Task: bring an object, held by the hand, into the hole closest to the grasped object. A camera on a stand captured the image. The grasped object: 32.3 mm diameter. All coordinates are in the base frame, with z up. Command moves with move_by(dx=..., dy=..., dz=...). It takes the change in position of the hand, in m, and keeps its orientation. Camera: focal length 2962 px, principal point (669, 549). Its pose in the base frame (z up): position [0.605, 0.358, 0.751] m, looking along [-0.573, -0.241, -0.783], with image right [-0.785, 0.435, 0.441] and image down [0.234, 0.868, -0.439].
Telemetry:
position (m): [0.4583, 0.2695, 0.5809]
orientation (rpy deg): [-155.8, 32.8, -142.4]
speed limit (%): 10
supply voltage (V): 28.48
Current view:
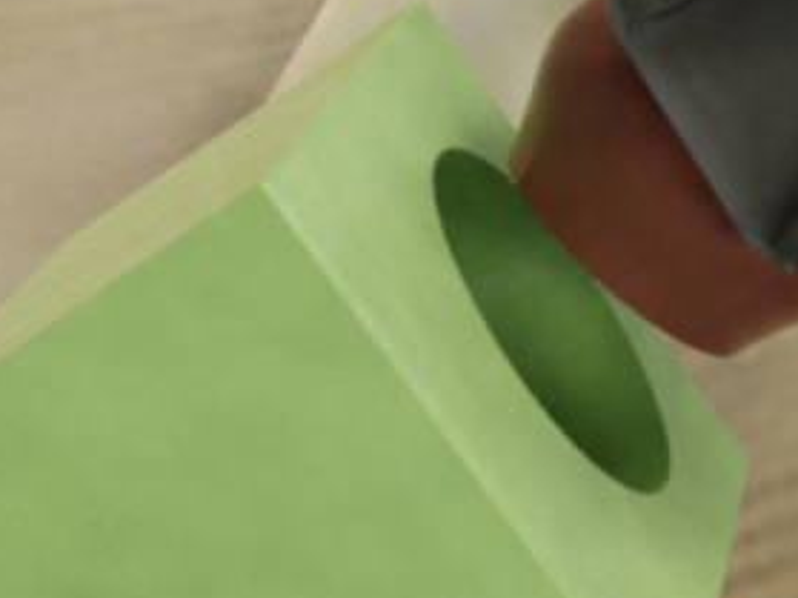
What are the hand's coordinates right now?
[0.4583, 0.2695, 0.5809]

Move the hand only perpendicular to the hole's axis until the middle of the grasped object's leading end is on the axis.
move_by(dx=0.0023, dy=0.0028, dz=0.0017)
